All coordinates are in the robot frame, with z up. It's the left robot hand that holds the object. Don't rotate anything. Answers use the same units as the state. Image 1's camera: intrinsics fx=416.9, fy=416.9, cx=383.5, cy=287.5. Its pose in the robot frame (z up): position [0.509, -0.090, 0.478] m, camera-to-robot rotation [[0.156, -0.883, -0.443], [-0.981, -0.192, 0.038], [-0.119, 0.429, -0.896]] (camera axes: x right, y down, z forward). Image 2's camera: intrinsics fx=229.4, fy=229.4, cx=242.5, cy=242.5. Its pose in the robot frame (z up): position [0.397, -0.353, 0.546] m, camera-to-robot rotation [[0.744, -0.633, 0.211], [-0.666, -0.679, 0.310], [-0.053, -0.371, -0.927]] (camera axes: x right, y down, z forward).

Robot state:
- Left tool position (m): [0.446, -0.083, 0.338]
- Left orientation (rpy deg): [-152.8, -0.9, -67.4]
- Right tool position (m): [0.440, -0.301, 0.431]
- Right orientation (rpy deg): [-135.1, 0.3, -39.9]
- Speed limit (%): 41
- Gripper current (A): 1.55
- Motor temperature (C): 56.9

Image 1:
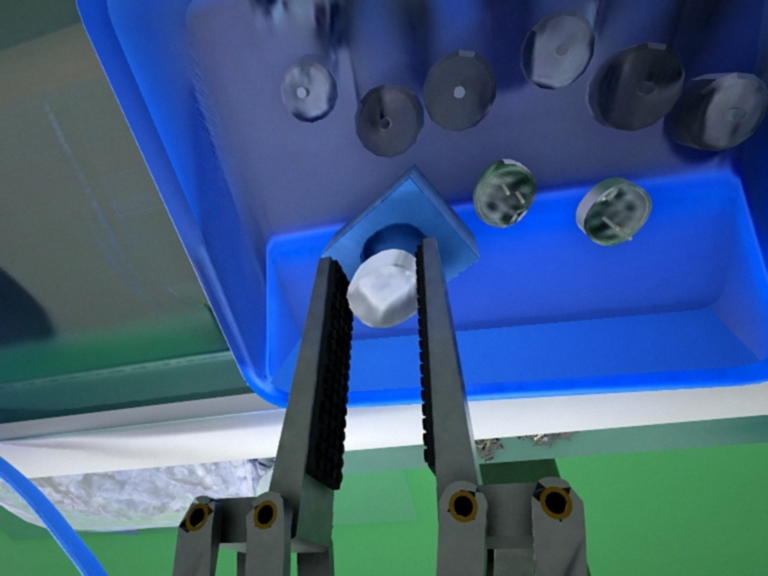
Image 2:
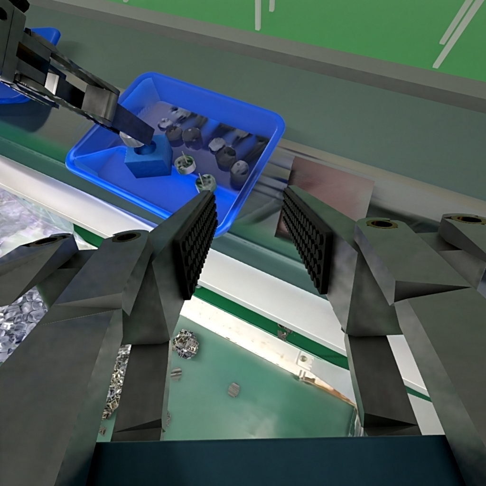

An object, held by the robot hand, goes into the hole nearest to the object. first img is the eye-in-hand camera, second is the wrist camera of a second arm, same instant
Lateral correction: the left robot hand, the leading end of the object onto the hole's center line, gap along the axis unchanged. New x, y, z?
[0.451, -0.083, 0.338]

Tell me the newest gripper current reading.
1.55 A
